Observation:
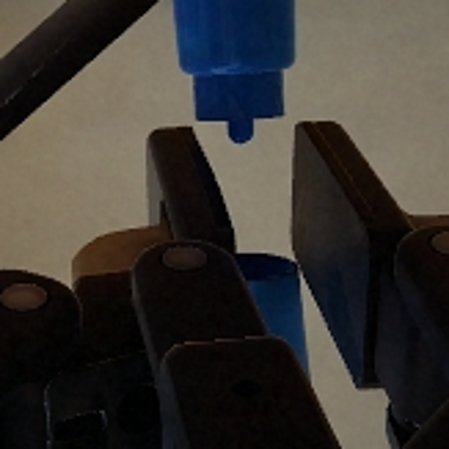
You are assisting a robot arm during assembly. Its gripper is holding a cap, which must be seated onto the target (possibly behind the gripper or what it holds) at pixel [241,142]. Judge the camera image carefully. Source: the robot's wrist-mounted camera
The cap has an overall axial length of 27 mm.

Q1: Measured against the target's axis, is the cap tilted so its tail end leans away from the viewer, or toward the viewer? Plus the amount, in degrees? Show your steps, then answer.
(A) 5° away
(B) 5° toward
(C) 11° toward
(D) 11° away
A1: Leading end at (248, 265)
10 mm back along its center line: (249, 330)
If it were straight, that would be at (251, 332)
The difference has a component of 1.6 px away from the viewer
At about 1.72 px/mm, that's 1.6 / 1.72 = 0.9 mm
Its tail end leans asin(0.9 / 10) = 5° that way, so its leading end points toward the viewer
Answer: A
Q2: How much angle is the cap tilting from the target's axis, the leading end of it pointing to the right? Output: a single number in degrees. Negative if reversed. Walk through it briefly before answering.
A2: Leading end at (248, 265)
10 mm back along its center line: (249, 330)
If it were straight, that would be at (251, 332)
The difference has a component of 1.8 px to the left
At about 6.95 px/mm, that's 1.8 / 6.95 = 0.3 mm
Its tail end leans asin(0.3 / 10) = 2° that way, so its leading end points to the right
Answer: +2
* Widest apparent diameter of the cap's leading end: 101 px
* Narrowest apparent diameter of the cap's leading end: 28 px
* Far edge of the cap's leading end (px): (247, 251)
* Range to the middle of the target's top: 16.0 cm
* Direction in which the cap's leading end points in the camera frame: [-0.05, -0.99, -0.12]
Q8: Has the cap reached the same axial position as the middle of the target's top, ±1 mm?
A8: No
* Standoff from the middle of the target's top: 18.8 mm
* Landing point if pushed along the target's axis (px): (240, 137)
